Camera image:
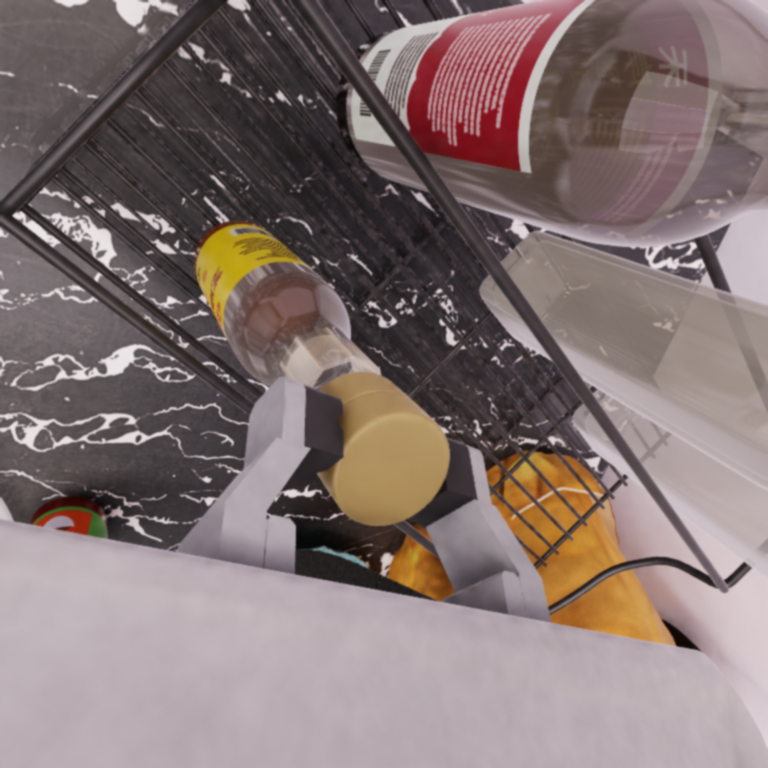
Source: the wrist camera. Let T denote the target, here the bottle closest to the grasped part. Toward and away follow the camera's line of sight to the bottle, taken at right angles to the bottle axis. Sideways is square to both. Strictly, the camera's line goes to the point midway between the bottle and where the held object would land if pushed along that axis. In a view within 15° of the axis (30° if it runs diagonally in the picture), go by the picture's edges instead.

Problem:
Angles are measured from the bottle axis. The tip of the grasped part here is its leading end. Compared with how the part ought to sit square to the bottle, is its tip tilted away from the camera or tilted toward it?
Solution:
Away from the camera
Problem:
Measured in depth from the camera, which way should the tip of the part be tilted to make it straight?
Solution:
Toward the camera
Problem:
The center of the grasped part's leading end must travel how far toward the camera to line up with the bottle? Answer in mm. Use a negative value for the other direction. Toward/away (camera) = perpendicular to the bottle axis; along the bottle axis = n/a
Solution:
3.6
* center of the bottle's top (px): [344, 397]
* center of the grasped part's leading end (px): [353, 423]
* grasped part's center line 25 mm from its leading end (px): [392, 469]
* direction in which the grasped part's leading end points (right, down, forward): [-0.39, -0.36, 0.85]
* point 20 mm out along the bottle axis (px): [372, 433]
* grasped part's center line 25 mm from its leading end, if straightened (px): [392, 475]
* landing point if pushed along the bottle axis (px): [344, 411]
